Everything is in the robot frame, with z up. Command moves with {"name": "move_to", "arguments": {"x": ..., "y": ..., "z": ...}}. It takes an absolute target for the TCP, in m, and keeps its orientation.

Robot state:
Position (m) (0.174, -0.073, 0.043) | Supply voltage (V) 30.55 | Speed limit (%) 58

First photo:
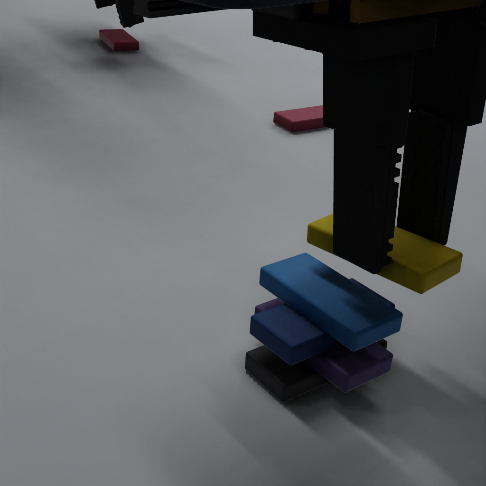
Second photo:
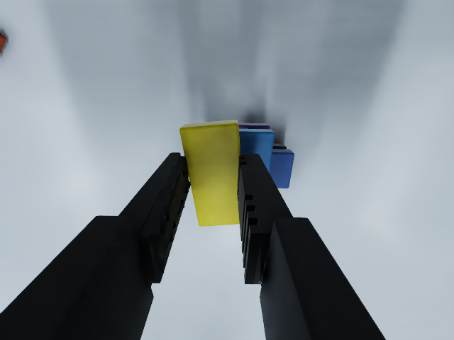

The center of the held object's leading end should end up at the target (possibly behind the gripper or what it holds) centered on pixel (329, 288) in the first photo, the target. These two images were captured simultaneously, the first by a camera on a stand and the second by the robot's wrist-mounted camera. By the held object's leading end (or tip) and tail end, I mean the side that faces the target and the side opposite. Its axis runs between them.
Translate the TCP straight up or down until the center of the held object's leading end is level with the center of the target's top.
{"name": "move_to", "arguments": {"x": 0.174, "y": -0.073, "z": 0.033}}
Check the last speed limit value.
58%
